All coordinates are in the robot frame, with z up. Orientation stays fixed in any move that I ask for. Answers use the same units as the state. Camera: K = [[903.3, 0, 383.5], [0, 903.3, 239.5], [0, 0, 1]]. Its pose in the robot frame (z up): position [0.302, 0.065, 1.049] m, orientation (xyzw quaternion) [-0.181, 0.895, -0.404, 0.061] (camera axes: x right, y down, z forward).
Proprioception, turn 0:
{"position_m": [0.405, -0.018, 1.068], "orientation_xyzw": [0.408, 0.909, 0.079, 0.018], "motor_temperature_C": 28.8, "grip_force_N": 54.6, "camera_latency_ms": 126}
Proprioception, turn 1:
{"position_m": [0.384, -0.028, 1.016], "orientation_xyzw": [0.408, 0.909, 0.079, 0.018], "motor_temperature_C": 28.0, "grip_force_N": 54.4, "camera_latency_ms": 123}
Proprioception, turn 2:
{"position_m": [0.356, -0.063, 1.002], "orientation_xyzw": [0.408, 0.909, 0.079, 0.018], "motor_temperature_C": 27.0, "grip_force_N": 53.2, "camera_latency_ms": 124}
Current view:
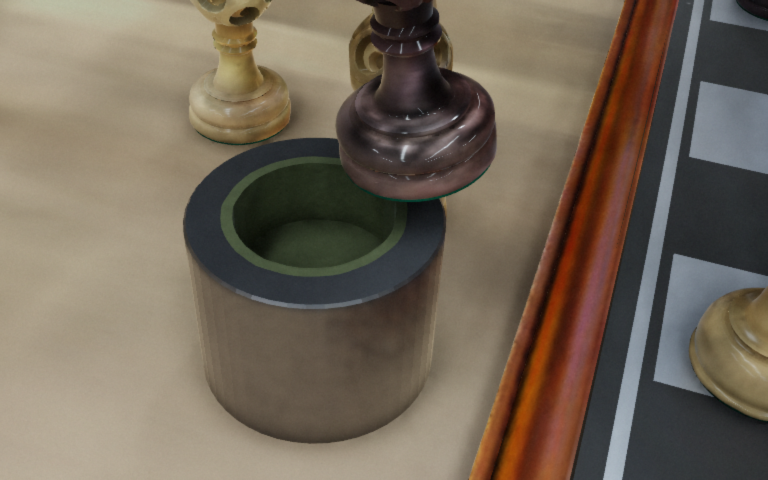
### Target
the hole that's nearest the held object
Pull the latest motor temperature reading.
27.0 C
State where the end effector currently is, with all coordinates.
[0.356, -0.063, 1.002]
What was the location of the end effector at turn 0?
[0.405, -0.018, 1.068]
